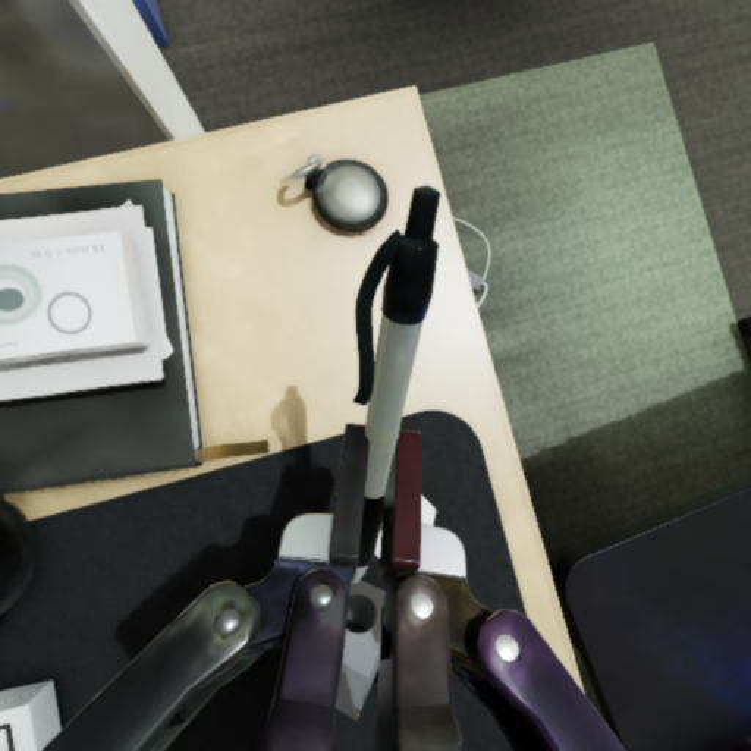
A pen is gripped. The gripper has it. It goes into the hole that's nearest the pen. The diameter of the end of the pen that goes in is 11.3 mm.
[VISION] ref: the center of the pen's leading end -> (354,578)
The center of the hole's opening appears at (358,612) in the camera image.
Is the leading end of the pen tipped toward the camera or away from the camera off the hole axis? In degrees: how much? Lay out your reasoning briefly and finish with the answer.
If it were straight, the pen would be seen about 34° from end-on
It's seen about 29° from end-on
Its back end leans 34 - 29 = 5° toward the camera, so its leading end points away from the camera
Final answer: away, 5°
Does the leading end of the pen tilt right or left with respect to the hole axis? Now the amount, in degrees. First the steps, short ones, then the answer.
Leading end at (354,578)
50 mm back along its center line: (370,496)
If it were straight, that would be at (372,486)
The difference has a component of 0.0 px left
At about 3.04 px/mm, that's 0.0 / 3.04 = 0.0 mm
Its back end leans asin(0.0 / 50) = 0° that way
Final answer: 0°
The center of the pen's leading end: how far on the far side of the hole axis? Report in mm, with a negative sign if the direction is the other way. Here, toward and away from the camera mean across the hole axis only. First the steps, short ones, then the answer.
Leading end at (354,578), hole at (358,612)
Gap along the axis ≈ 27.4 mm
Pushed straight in, it lands at (347,618)
Its miss has a component of 7.9 px toward the camera
Scale that way ≈ 2.32 px/mm
Offset = 7.9 / 2.32 = 3.4 mm
Final answer: -3.4
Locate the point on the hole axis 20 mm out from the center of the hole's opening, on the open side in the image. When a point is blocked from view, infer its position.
(363,584)
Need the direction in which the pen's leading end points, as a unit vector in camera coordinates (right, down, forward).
[-0.13, 0.81, 0.57]
